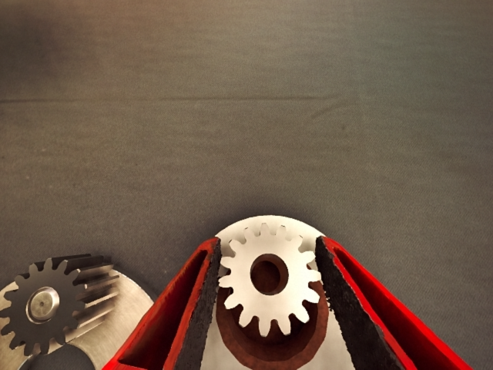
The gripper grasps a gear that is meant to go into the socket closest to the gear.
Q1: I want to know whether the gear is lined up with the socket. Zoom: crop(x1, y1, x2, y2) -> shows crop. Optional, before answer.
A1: crop(150, 130, 390, 370)
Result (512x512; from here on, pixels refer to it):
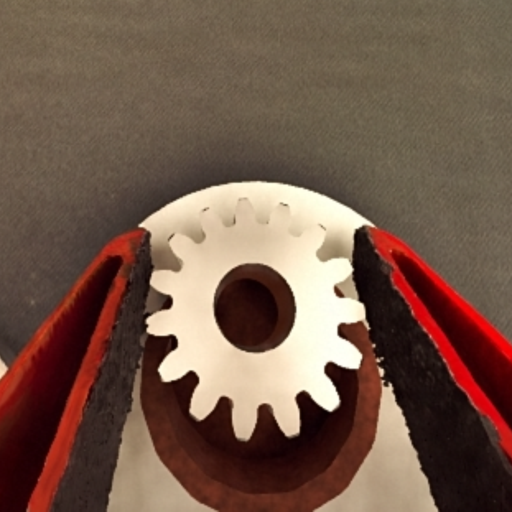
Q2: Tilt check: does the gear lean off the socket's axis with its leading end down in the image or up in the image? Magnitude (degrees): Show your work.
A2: Leading end at (246, 311)
20 mm back along its center line: (252, 307)
If it were straight, that would be at (252, 331)
The difference has a component of 23.6 px up in the image
At about 5.42 px/mm, that's 23.6 / 5.42 = 4.4 mm
Its back end leans asin(4.4 / 20) = 13° that way, so its leading end points down in the image
Final answer: Down, 13°
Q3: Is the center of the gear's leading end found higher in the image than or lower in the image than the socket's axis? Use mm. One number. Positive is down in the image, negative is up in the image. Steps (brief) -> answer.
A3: Leading end at (246, 311), socket at (259, 379)
Gap along the axis ≈ 5.5 mm
Pushed straight in, it lands at (245, 307)
Its miss has a component of 72.2 px up in the image
Scale that way ≈ 4.37 px/mm
Offset = 72.2 / 4.37 = 16.5 mm
Final answer: -16.5
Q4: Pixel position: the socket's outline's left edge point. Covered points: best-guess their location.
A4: (161, 378)
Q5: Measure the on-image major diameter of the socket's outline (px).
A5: 219 px
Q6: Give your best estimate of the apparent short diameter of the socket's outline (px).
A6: 194 px
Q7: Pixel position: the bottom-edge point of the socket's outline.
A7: (262, 495)
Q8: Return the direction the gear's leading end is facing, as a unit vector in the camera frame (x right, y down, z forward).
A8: [0.03, 0.45, 0.89]
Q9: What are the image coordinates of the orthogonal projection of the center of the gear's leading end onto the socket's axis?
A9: (261, 387)
